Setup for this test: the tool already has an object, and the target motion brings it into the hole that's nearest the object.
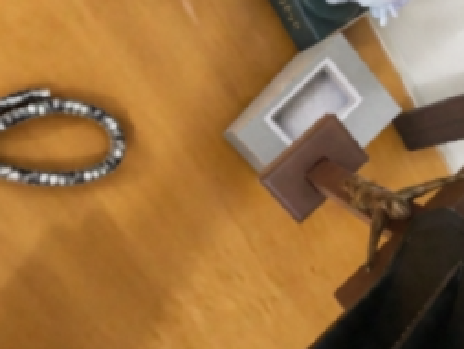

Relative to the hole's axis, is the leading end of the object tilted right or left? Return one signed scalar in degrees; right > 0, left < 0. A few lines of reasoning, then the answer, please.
Leading end at (310, 166)
50 mm back along its center line: (338, 180)
If it were straight, that would be at (338, 181)
The difference has a component of 0.4 px right
At about 2.07 px/mm, that's 0.4 / 2.07 = 0.2 mm
Its rear end leans asin(0.2 / 50) = 0° that way
Answer: 0

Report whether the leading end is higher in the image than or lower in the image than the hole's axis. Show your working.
Leading end at (310, 166), hole at (314, 108)
Gap along the axis ≈ 81.5 mm
Pushed straight in, it lands at (280, 150)
Its miss has a component of 40.5 px down in the image
Scale that way ≈ 1.42 px/mm
Offset = 40.5 / 1.42 = 28.5 mm
Answer: Lower

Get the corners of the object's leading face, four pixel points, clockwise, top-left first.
(254, 177), (326, 111), (362, 156), (293, 220)

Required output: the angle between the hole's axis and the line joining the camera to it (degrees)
16

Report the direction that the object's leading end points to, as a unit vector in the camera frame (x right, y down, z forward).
[-0.31, -0.18, 0.93]
